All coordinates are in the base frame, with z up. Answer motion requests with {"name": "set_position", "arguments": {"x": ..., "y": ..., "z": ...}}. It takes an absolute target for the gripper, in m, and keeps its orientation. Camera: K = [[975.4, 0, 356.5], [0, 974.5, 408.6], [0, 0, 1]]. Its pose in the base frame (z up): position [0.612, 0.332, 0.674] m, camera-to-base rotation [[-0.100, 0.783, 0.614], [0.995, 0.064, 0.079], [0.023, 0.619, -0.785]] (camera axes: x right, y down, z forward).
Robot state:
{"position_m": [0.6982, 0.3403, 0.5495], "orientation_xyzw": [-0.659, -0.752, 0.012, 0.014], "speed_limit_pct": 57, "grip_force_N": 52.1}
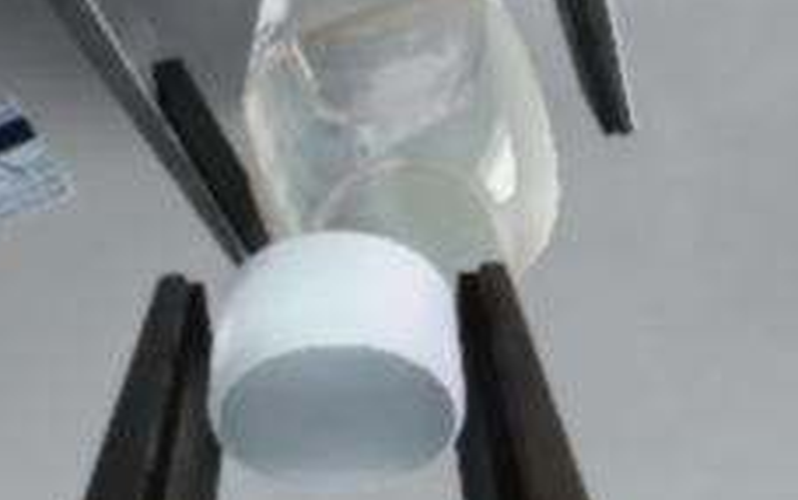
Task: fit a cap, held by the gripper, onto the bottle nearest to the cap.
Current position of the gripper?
[0.6982, 0.3403, 0.5495]
